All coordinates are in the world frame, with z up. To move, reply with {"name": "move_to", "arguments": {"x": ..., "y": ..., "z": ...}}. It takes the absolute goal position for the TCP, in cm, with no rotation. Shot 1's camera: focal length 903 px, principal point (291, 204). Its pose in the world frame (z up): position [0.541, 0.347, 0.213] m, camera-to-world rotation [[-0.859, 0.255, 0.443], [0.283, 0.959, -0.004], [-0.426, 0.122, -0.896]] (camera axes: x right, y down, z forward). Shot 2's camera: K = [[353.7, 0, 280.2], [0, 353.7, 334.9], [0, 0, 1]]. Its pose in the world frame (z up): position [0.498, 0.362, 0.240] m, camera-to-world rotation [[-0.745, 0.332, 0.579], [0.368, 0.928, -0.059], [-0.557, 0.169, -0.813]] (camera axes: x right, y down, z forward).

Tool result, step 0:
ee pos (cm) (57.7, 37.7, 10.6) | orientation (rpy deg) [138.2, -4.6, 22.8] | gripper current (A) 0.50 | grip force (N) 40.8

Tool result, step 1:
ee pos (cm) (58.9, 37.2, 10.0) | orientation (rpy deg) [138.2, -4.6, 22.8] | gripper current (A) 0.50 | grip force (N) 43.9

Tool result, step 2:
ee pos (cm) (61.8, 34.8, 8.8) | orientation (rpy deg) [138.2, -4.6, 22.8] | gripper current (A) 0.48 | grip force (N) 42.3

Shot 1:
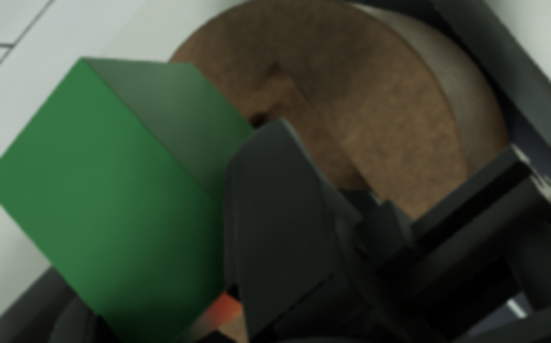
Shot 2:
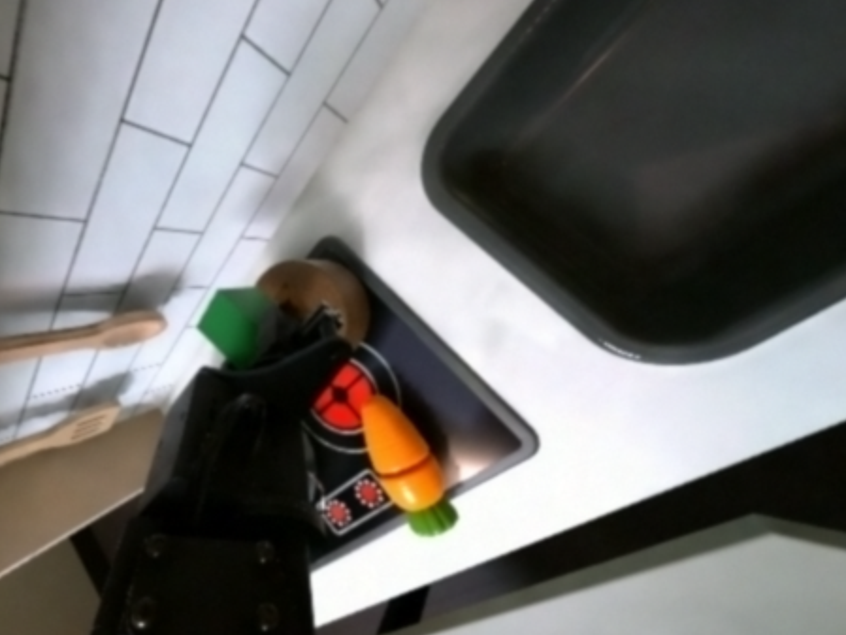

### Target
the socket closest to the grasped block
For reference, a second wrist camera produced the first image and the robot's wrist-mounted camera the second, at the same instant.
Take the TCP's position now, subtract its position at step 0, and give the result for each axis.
(4.1, -2.9, -1.8)
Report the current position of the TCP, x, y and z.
(61.8, 34.8, 8.8)
